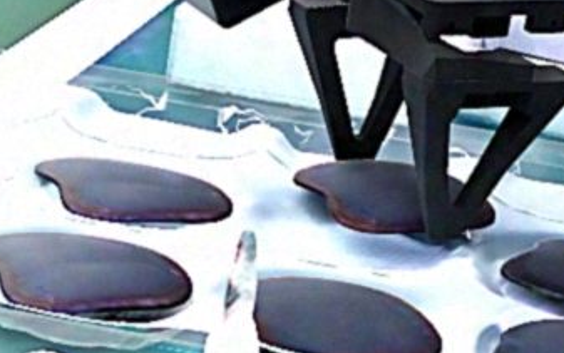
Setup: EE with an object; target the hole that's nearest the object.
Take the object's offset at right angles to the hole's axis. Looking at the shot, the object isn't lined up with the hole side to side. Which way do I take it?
Left
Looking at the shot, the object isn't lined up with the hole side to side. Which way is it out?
Right
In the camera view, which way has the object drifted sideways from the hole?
To the right
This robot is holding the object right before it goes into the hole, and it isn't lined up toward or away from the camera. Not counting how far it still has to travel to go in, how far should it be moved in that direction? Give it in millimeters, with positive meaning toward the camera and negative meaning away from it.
+23.5 mm
